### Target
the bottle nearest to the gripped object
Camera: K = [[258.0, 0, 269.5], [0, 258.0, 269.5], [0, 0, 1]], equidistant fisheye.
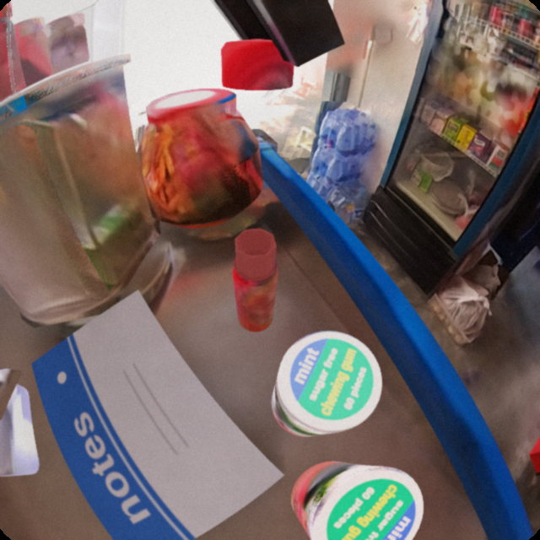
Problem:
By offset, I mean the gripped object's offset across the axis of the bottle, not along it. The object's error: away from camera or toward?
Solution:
Away from the camera.
